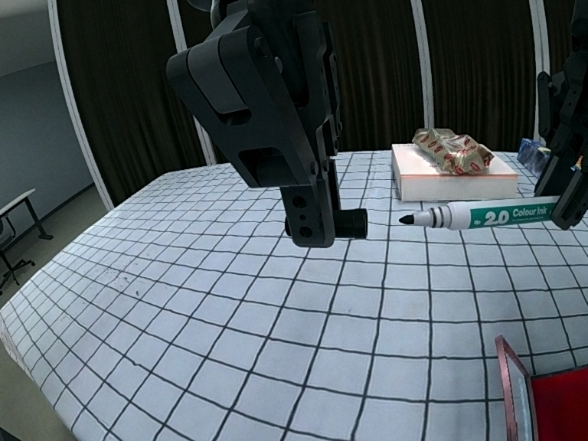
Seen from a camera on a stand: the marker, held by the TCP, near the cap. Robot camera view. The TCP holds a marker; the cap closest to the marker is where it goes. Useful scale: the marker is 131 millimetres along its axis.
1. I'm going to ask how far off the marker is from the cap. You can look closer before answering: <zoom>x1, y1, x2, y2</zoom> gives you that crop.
<zoom>350, 180, 460, 290</zoom>
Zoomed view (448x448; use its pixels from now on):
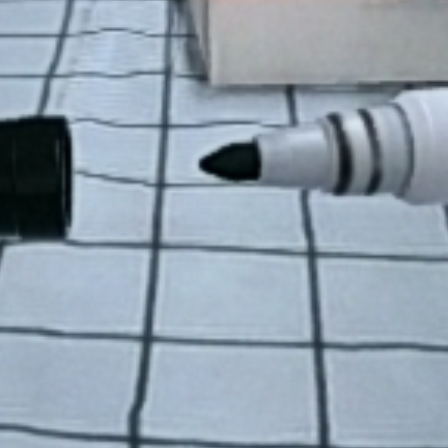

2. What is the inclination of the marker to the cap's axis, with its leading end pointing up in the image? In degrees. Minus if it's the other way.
-3.3

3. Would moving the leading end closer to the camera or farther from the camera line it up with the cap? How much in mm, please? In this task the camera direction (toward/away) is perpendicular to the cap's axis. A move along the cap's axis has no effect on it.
Hard to tell from this view: somewhere between 19.0 mm closer and 2.0 mm farther. I'd look again from closer, or from another side.
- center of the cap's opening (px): (68, 178)
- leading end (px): (199, 165)
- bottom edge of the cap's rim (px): (69, 228)
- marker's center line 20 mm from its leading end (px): (336, 154)
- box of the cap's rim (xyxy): [64, 128, 72, 227]
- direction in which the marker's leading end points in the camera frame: [-0.98, 0.07, 0.16]
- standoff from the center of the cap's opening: 17.4 mm
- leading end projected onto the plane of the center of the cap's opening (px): (73, 166)
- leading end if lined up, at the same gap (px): (202, 176)
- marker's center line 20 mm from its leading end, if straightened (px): (343, 162)
